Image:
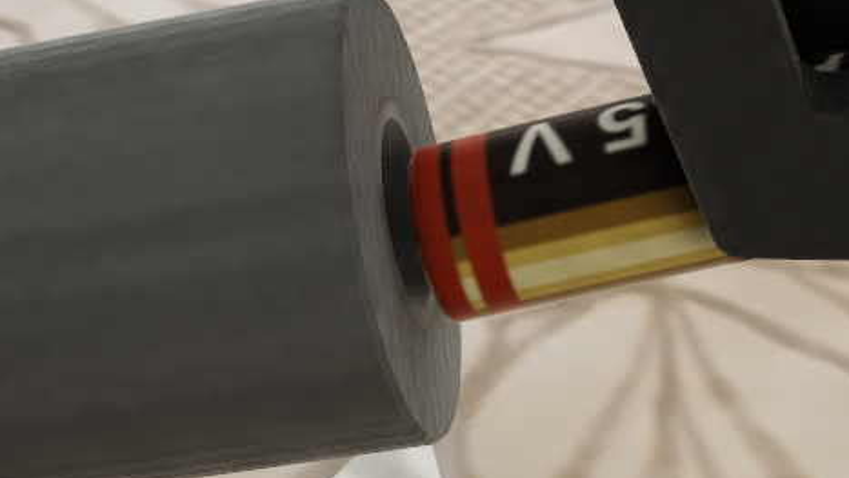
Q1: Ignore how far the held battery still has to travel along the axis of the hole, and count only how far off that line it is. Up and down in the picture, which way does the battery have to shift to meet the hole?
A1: Up
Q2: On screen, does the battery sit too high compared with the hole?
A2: No
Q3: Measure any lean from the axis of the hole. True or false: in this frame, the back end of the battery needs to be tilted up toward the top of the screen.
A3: False
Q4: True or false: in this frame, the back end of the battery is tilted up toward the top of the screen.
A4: True
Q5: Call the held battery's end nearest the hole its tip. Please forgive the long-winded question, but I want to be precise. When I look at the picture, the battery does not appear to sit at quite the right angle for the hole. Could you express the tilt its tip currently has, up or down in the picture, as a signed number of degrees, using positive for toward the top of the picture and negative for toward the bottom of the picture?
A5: -3°
